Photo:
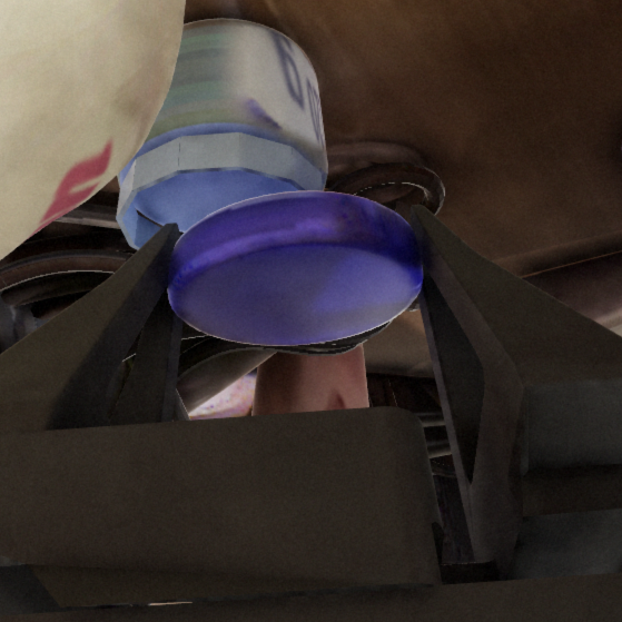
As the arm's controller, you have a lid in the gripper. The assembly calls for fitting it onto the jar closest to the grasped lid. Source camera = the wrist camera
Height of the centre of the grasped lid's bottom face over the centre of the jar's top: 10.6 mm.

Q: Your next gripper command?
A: Move the lid 18 mm left and 5 mm away from the camera. Then slide it straight on.
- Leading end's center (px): (296, 251)
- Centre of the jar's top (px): (223, 226)
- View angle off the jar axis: 60°
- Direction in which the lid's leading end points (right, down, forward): [-0.06, -0.78, 0.62]
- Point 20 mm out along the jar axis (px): (221, 298)
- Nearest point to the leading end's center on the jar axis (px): (222, 263)
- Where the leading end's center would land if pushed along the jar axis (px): (294, 214)
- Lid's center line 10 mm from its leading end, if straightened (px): (298, 289)
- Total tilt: 0°
